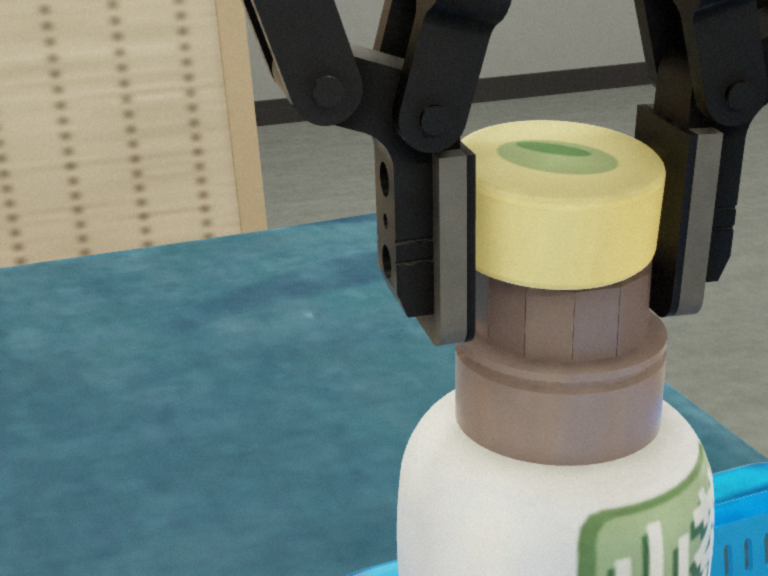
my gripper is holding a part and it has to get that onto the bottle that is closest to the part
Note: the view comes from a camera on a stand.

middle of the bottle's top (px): [563, 258]
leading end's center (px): [549, 243]
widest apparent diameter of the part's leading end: 210 px
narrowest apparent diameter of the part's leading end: 92 px
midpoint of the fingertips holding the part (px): [553, 286]
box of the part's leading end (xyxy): [445, 199, 654, 293]
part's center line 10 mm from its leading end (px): [553, 195]
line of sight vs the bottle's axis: 69 deg
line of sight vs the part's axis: 64 deg
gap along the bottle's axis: 3.6 mm
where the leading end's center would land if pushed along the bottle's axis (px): [548, 260]

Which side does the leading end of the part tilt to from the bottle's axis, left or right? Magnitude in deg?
3 deg left

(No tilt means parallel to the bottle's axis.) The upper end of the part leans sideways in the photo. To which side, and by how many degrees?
Right, 3°

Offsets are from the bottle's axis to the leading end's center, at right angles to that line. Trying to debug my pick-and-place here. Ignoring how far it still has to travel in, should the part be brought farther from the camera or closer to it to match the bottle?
Farther

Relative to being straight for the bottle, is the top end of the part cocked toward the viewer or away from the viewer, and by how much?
Toward the viewer, 6°

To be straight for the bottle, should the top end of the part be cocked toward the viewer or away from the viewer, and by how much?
Away from the viewer, 6°
